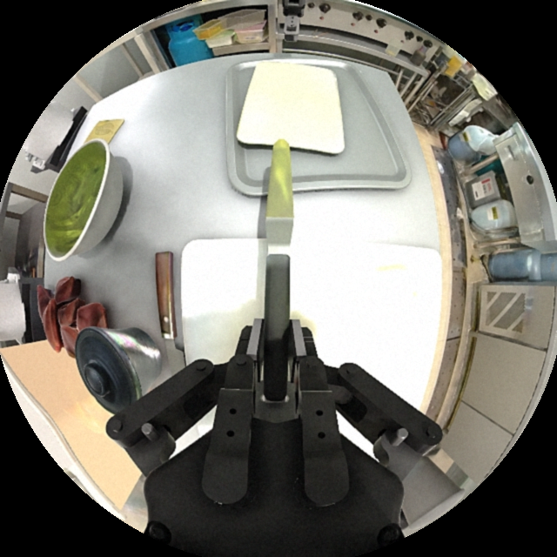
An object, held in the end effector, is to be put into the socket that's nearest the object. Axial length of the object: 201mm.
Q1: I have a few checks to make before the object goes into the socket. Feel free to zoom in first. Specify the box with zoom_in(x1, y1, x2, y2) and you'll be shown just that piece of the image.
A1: zoom_in(230, 330, 340, 440)
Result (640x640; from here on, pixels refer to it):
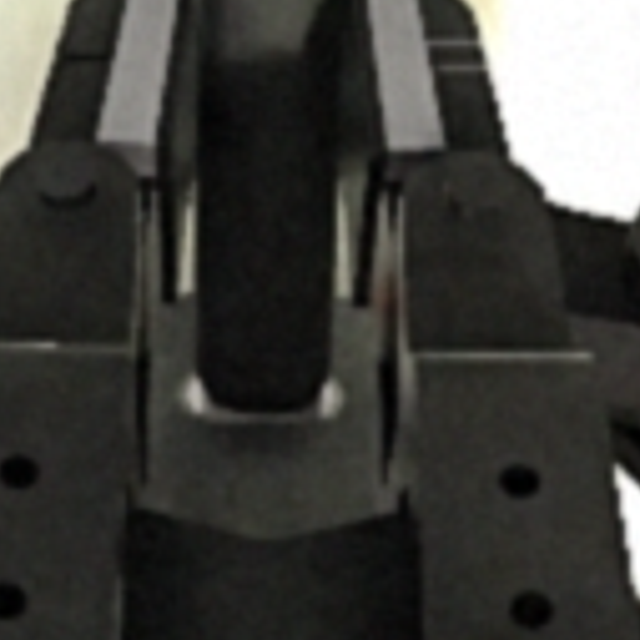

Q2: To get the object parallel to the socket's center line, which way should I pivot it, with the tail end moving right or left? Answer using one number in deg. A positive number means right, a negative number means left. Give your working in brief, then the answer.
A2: Leading end at (261, 400)
50 mm back along its center line: (270, 36)
If it were straight, that would be at (269, 35)
The difference has a component of 0.7 px right
At about 8.91 px/mm, that's 0.7 / 8.91 = 0.1 mm
Its tail end leans asin(0.1 / 50) = 0° that way
So: 0

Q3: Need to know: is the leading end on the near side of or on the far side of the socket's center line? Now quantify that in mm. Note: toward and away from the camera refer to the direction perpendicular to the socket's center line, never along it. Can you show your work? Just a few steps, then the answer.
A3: Leading end at (261, 400), socket at (261, 394)
Gap along the axis ≈ 2.0 mm
Pushed straight in, it lands at (261, 412)
Its miss has a component of 18.0 px to the near side
Scale that way ≈ 4.24 px/mm
Offset = 18.0 / 4.24 = 4.2 mm
So: Near side, 4.2 mm

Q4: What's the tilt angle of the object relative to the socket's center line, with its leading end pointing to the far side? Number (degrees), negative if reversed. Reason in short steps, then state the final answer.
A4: Leading end at (261, 400)
50 mm back along its center line: (270, 36)
If it were straight, that would be at (269, 35)
The difference has a component of 0.7 px to the near side
At about 2.54 px/mm, that's 0.7 / 2.54 = 0.3 mm
Its tail end leans asin(0.3 / 50) = 0° that way
So: 0
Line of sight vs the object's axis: 55°
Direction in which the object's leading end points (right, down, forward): [-0.02, 1.00, 0.01]
